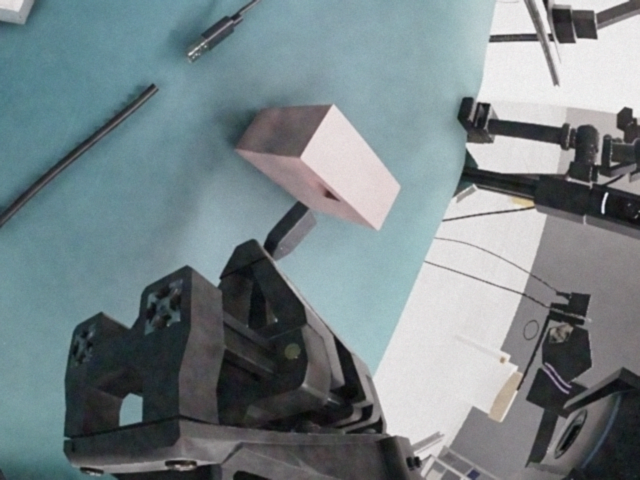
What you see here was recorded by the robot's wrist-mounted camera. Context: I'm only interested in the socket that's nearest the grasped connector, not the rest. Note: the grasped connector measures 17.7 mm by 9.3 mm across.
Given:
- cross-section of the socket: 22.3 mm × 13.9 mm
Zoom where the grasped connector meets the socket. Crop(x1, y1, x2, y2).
crop(230, 130, 390, 290)
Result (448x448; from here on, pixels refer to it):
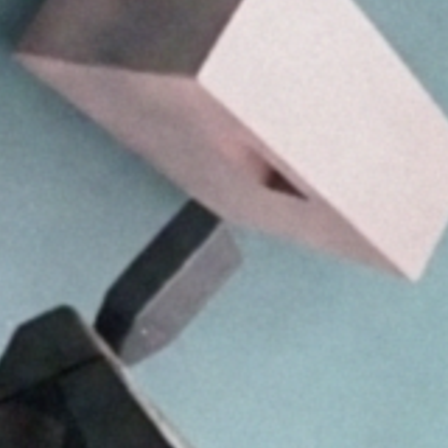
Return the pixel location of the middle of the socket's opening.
(256, 166)
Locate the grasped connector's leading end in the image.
(221, 227)
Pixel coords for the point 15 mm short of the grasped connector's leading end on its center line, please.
(166, 287)
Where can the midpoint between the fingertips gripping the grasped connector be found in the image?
(77, 344)
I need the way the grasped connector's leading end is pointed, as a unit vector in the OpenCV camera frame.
[0.66, -0.74, 0.14]
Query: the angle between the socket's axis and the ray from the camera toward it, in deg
76°
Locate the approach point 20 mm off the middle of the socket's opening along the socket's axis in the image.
(205, 257)
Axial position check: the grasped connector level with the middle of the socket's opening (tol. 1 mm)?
no
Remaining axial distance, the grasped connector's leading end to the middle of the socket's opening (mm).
14.2 mm
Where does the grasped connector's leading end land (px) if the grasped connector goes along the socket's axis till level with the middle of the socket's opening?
(257, 163)
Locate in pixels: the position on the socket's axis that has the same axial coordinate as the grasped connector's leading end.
(220, 230)
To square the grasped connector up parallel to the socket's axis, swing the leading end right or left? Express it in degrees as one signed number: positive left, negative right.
13
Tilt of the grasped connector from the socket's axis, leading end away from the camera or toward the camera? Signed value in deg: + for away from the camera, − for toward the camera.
1
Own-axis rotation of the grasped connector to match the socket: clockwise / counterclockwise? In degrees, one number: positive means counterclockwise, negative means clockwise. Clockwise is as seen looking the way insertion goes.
22
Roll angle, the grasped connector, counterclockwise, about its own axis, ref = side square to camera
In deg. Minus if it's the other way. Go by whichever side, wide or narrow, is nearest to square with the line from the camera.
29
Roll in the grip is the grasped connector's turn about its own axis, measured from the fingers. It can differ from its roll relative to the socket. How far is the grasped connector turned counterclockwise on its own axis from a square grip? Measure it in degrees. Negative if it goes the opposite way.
-18
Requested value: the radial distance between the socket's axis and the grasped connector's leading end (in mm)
3.1 mm
